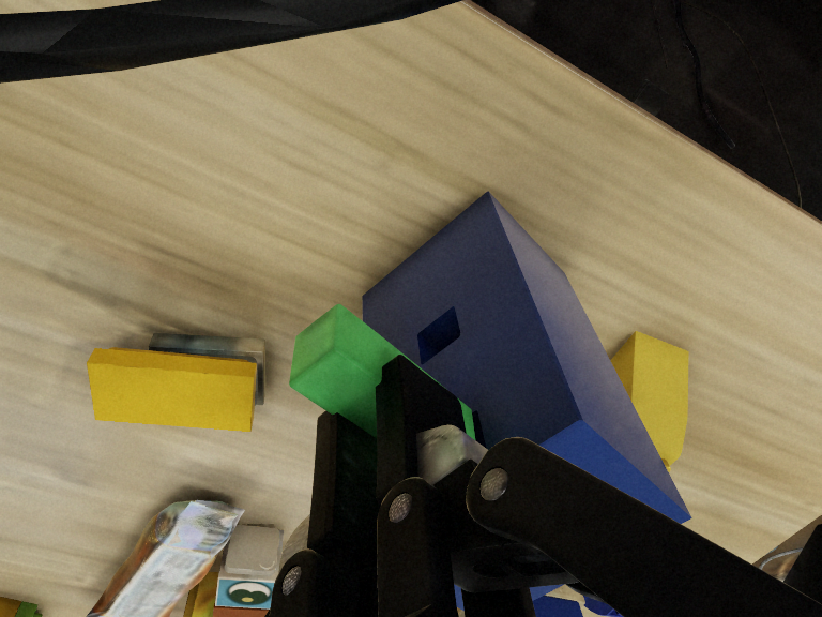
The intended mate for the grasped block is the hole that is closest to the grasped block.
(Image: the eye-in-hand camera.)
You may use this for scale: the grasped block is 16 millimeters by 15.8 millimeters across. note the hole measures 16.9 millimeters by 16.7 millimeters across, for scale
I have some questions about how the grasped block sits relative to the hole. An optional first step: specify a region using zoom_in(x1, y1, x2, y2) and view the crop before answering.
zoom_in(250, 230, 550, 530)
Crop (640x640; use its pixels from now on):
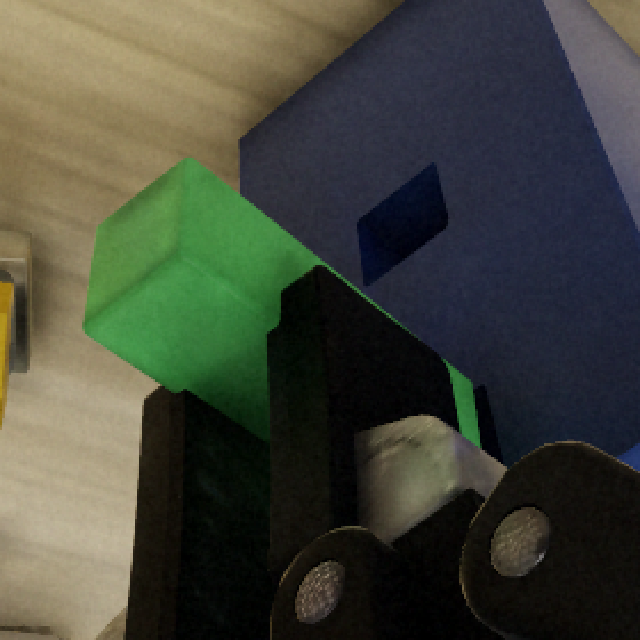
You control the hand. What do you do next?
Twist the grasped block 5° anticlockwise, as seen from its rear end. Then push it straight in.
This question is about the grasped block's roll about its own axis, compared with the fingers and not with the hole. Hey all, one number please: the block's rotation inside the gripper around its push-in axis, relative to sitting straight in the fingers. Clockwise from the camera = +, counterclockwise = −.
5°
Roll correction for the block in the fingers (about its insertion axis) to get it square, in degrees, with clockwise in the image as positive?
-5°
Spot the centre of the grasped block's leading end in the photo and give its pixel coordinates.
(433, 459)
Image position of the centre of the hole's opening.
(443, 466)
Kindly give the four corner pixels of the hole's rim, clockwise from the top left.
(385, 450), (485, 382), (508, 484), (398, 554)
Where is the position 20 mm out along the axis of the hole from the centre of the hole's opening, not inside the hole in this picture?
(332, 385)
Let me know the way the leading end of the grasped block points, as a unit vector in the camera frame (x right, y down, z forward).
[0.67, 0.57, 0.47]
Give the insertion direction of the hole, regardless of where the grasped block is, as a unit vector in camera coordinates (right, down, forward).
[0.68, 0.57, 0.46]
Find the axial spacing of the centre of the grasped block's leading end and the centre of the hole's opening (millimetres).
2 mm
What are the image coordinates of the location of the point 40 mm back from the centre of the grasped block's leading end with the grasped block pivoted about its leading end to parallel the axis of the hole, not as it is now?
(194, 285)
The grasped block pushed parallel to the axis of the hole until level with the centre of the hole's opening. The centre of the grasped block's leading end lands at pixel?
(444, 468)
